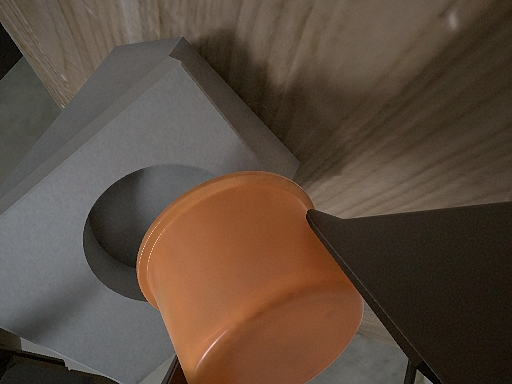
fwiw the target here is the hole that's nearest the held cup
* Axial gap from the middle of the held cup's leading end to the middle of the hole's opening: 31.4 mm

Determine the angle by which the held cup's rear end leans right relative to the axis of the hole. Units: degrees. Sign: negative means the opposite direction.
1.8
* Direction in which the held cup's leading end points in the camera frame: [-0.39, -0.53, 0.75]
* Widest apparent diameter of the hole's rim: 165 px
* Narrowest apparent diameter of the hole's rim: 136 px
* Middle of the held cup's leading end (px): [233, 251]

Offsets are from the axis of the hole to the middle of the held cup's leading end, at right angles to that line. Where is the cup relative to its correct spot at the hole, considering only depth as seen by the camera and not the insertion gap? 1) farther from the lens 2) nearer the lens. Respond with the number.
2

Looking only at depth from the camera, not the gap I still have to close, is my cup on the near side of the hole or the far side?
It's on the near side.
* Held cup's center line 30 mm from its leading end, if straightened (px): [265, 315]

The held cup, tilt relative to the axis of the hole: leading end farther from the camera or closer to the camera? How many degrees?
Closer, 10.2 degrees
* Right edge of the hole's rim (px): [244, 212]
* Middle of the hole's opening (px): [171, 238]
